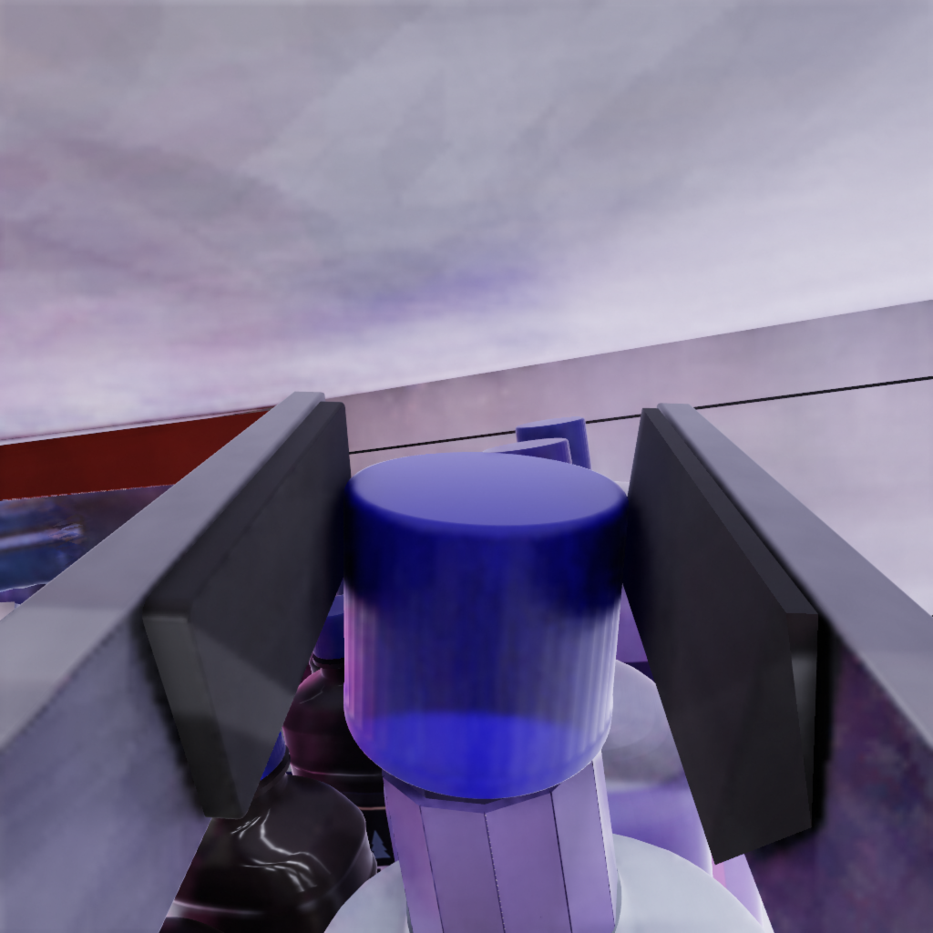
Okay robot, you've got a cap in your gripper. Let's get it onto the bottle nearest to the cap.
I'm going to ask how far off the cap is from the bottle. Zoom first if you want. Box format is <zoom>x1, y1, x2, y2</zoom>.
<zoom>260, 320, 760, 820</zoom>
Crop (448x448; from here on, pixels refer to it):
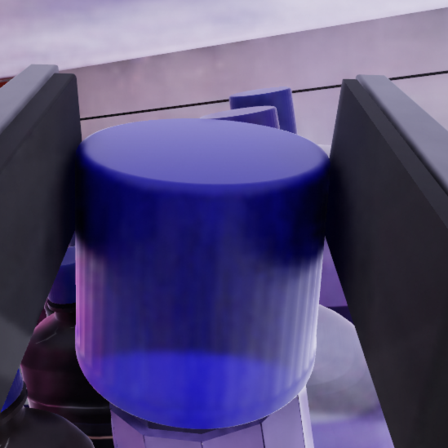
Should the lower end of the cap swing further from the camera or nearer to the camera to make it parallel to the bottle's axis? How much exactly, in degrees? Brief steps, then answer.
If it were straight, the cap would be seen about 60° from end-on
It's seen about 54° from end-on
Its tail end leans 60 - 54 = 6° nearer to the camera, so its lower end points further from the camera
Answer: 6 deg nearer
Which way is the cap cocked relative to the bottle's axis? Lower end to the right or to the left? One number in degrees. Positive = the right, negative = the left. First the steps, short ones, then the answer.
Lower end at (194, 332)
30 mm back along its center line: (201, 162)
If it were straight, that would be at (166, 159)
The difference has a component of 33.5 px to the right
At about 6.39 px/mm, that's 33.5 / 6.39 = 5.2 mm
Its tail end leans asin(5.2 / 30) = 10° that way, so its lower end points to the left
Answer: -10
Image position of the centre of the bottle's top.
(202, 365)
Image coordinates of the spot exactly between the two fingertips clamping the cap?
(202, 144)
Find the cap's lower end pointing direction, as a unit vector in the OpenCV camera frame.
[-0.03, 0.97, 0.24]
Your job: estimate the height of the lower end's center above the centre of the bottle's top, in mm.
6.2
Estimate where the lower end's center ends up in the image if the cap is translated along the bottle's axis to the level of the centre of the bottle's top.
(200, 366)
